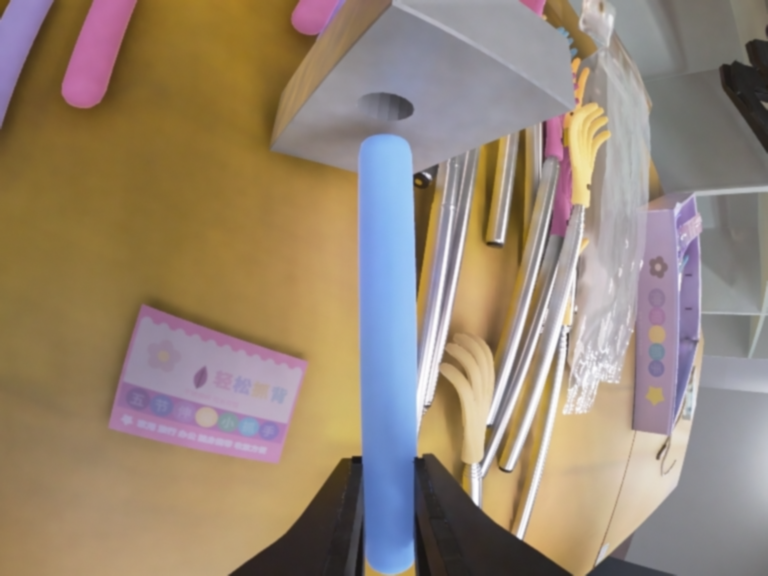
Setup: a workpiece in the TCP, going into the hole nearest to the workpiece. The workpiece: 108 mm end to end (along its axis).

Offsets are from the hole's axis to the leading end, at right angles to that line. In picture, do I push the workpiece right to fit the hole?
No
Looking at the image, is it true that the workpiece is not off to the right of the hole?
No
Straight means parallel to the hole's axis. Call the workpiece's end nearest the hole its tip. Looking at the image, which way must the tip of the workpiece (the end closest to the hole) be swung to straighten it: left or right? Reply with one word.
right
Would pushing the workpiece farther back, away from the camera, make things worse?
Yes
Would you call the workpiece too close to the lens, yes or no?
No
